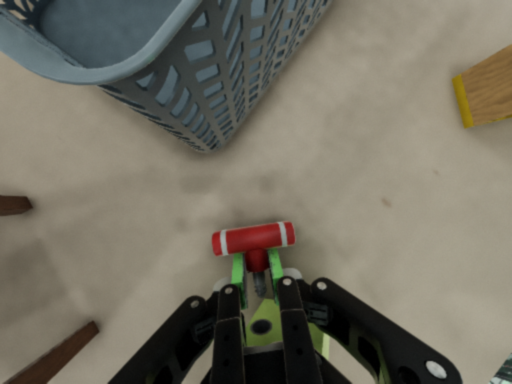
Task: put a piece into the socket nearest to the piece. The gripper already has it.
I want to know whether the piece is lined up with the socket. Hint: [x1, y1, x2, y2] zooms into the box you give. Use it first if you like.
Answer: [210, 260, 320, 370]
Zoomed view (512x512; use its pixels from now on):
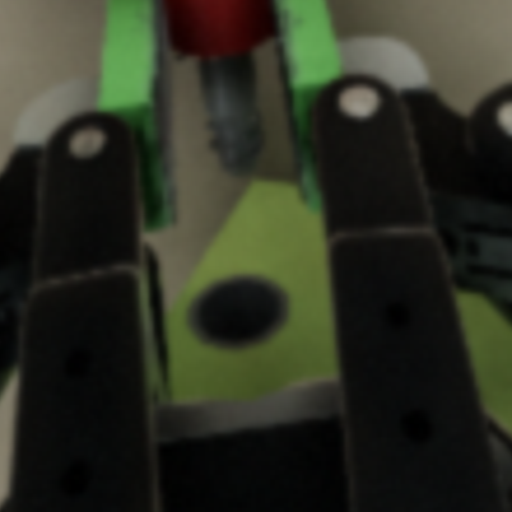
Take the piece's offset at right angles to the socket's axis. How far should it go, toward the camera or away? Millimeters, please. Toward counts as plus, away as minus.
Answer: +9.7 mm
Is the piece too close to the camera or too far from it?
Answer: Too far
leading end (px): (240, 169)
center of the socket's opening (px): (238, 309)
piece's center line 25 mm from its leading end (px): (220, 24)
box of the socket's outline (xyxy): [196, 280, 279, 342]
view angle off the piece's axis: 62 degrees
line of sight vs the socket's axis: 55 degrees
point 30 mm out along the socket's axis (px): (216, 121)
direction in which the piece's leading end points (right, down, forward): [0.13, 0.99, -0.02]
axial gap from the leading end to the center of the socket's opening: 0.0167 m
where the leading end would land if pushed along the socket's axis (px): (252, 267)
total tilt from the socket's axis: 1 degree
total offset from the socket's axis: 0.0102 m
